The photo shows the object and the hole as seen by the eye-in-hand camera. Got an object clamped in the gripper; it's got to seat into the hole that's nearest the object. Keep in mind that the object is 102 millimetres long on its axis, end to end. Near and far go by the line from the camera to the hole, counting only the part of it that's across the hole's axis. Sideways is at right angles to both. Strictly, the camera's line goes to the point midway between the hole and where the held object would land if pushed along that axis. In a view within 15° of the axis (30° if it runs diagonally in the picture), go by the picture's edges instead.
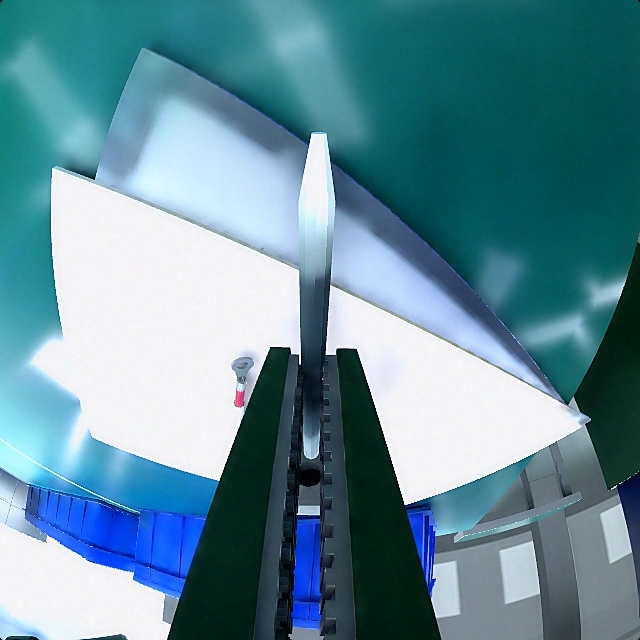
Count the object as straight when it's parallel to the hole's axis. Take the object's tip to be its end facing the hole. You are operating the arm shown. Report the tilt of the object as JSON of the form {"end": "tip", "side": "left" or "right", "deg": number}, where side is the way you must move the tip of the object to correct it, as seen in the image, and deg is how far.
{"end": "tip", "side": "right", "deg": 7}
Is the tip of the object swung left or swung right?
It's swung left.
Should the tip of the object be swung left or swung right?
It should be swung right.
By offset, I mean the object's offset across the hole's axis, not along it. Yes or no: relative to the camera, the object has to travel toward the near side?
Yes
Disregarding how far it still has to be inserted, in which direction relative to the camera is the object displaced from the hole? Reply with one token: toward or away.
away
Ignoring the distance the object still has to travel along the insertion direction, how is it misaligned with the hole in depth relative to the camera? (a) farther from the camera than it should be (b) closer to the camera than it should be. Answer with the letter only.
a
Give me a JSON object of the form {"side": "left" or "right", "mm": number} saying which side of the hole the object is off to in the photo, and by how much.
{"side": "right", "mm": 3.8}
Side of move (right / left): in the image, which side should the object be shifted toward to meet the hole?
Left
